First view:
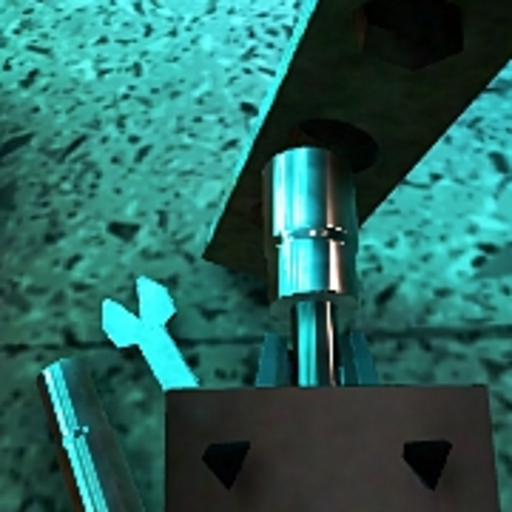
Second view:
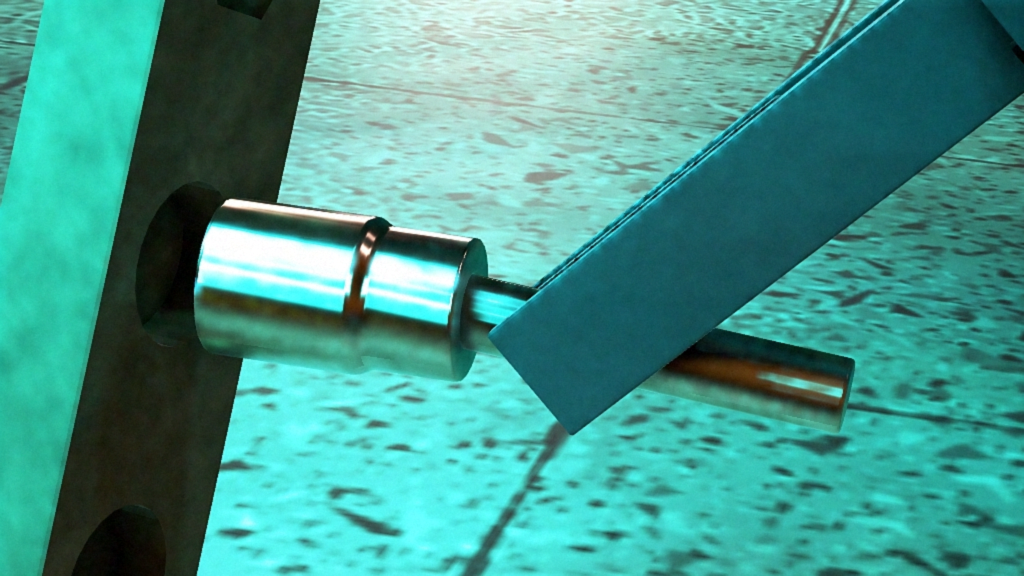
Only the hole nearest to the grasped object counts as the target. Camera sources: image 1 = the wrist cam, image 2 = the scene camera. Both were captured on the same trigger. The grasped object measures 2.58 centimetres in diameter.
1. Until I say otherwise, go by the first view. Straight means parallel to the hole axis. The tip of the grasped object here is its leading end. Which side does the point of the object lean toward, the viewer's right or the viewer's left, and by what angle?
The viewer's left, 14°
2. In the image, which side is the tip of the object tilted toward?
Left
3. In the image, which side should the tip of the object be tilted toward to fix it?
Right
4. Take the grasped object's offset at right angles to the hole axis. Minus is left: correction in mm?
5.6 mm
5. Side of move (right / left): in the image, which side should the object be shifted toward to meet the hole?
Right
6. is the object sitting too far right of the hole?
no
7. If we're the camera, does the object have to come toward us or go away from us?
away from us
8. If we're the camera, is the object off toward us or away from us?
toward us
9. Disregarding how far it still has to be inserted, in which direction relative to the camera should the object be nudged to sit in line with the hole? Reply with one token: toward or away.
away
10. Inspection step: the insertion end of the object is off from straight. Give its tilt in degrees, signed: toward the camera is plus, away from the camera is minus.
-2°
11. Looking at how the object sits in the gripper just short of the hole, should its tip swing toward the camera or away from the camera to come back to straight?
Its tip should swing 2° toward the camera.
